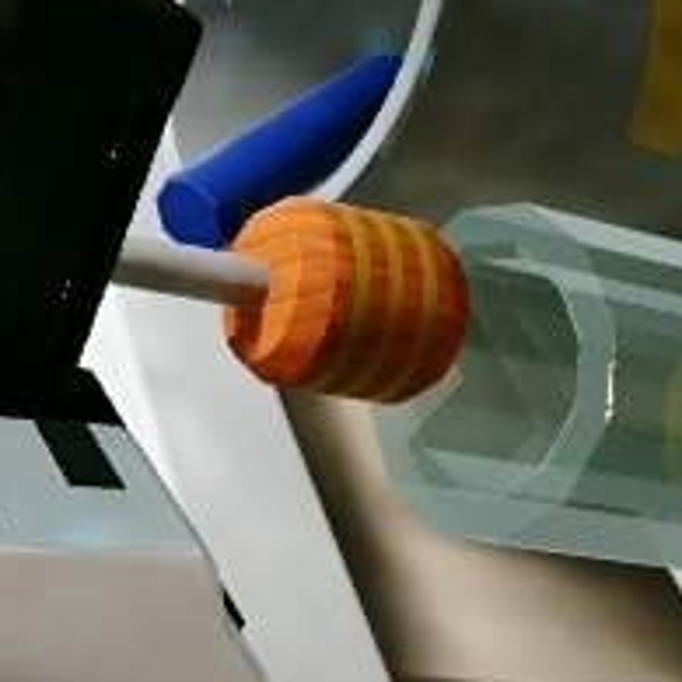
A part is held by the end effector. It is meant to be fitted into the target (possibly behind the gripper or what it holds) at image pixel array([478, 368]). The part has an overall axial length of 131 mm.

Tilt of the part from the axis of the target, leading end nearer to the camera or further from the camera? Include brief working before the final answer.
If it were straight, the part would be seen about 50° from end-on
It's seen about 56° from end-on
Its rear end leans 56 - 50 = 6° further from the camera, so its leading end points nearer to the camera
So: Nearer

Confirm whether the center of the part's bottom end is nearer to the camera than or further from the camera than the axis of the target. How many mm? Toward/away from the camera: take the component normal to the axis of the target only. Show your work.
Leading end at [422, 316], target at [478, 368]
Gap along the axis ≈ 6.5 mm
Pushed straight in, it lands at [458, 323]
Its miss has a component of 28.3 px further from the camera
Scale that way ≈ 5.04 px/mm
Offset = 28.3 / 5.04 = 5.6 mm
So: Further, 5.6 mm
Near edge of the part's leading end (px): [472, 325]
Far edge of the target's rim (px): [397, 350]
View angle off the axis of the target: 48°
